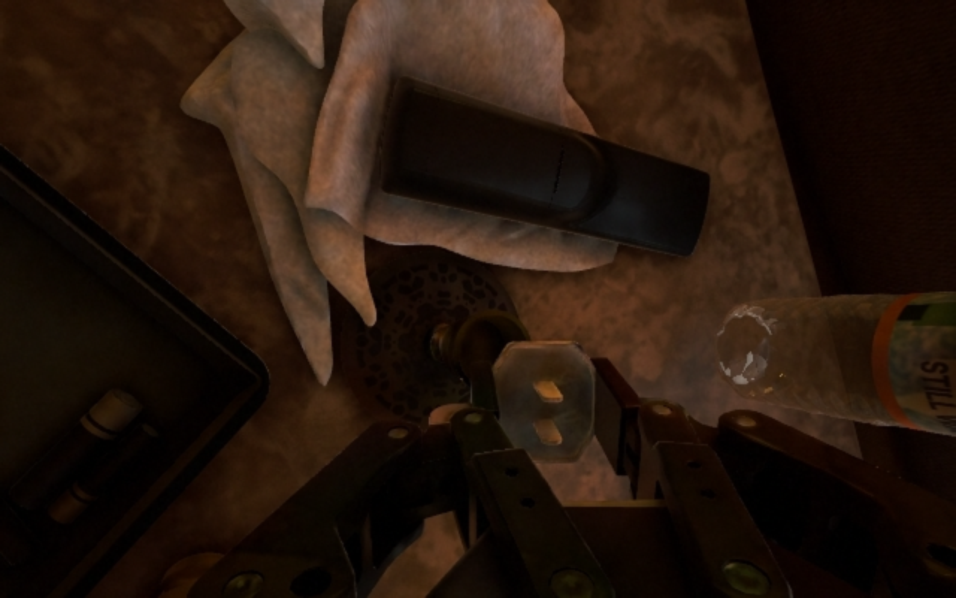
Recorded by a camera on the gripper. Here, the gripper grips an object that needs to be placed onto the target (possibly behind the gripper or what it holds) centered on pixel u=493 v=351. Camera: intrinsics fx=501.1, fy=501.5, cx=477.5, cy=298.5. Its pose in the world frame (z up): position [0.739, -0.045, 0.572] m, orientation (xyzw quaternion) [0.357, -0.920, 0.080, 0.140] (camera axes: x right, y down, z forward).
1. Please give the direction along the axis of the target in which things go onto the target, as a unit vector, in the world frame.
[0.00, 0.00, -1.00]
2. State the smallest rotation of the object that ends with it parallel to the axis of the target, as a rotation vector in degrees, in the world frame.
[17, -5, 0]
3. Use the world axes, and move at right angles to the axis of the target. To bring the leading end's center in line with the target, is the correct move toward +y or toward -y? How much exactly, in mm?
-y, 4 mm
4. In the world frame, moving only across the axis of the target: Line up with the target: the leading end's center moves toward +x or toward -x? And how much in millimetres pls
+x, 18 mm
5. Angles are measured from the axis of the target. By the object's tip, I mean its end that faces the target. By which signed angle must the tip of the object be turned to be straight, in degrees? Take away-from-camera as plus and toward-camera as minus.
-13°
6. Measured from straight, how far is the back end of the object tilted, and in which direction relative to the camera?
13°, toward the camera
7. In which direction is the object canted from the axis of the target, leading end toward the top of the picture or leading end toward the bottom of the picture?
up
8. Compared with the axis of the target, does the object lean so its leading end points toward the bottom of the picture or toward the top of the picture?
up
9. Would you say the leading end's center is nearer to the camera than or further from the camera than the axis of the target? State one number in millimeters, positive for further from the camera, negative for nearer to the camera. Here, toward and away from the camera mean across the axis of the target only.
+14
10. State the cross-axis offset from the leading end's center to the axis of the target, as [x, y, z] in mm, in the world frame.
[18.2, -4.2, 0.0]
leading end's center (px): (541, 401)
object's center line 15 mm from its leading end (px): (550, 416)
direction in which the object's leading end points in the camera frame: [-0.05, -0.11, 0.99]
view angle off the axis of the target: 20°
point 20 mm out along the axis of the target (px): (515, 355)
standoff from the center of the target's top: 16 mm
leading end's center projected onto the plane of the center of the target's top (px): (522, 394)
